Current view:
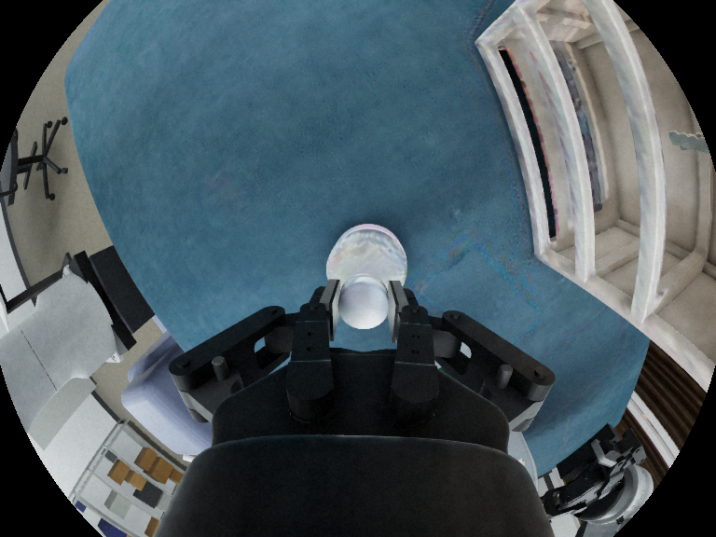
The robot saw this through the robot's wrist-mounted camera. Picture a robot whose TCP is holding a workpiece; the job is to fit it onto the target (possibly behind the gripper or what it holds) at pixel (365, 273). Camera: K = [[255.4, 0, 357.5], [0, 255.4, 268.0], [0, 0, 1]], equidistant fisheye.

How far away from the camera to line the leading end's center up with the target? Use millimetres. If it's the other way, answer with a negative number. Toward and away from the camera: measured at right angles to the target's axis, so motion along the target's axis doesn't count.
-4
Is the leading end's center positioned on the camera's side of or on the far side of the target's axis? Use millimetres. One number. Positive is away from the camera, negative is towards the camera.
4
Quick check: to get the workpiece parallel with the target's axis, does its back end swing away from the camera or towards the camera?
Away
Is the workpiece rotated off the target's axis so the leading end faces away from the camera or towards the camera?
Away
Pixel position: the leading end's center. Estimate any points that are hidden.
(364, 294)
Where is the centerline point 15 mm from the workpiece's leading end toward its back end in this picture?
(363, 304)
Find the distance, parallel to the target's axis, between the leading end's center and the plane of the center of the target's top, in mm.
26 mm
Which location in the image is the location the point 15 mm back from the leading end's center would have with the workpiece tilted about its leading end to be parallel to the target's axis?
(363, 306)
